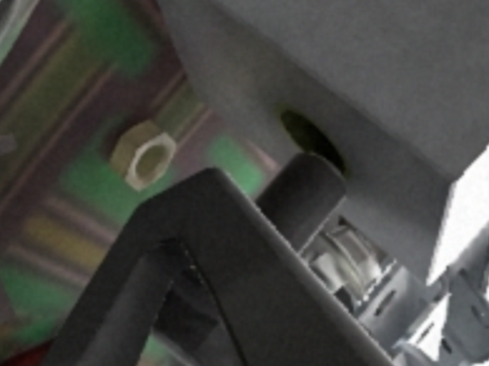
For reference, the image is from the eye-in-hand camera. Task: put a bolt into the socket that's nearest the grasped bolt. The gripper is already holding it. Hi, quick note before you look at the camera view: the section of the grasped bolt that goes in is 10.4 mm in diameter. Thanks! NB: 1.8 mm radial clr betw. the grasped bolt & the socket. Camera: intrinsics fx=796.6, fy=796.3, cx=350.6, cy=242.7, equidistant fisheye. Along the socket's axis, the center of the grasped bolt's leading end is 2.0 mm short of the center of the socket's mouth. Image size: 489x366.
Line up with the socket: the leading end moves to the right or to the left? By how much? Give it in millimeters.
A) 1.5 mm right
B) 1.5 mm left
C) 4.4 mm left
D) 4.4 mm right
C

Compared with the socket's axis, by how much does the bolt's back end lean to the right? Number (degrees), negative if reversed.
4

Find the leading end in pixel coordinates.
(324, 170)

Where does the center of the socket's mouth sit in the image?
(312, 142)

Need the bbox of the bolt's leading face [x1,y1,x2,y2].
[298, 146, 351, 192]

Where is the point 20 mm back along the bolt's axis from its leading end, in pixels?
(243, 268)

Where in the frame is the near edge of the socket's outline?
(321, 131)

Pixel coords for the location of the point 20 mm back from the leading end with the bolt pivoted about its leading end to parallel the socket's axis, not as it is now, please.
(234, 262)

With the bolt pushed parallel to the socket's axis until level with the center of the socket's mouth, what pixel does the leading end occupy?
(333, 161)
